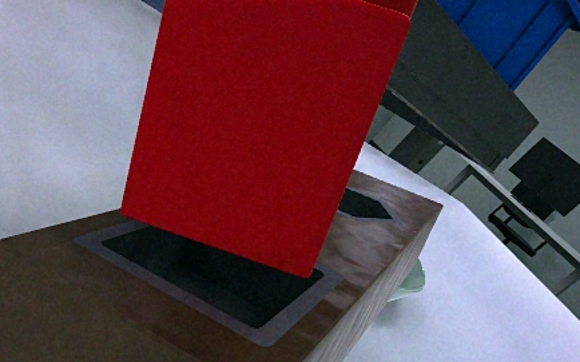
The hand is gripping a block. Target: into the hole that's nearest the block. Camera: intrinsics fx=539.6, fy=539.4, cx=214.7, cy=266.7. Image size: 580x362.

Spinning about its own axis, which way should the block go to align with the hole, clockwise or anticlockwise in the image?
It should go clockwise.
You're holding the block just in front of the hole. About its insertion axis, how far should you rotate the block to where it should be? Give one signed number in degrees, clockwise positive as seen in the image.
+19°
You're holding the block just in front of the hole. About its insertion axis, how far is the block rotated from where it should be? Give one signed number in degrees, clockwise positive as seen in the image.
-19°
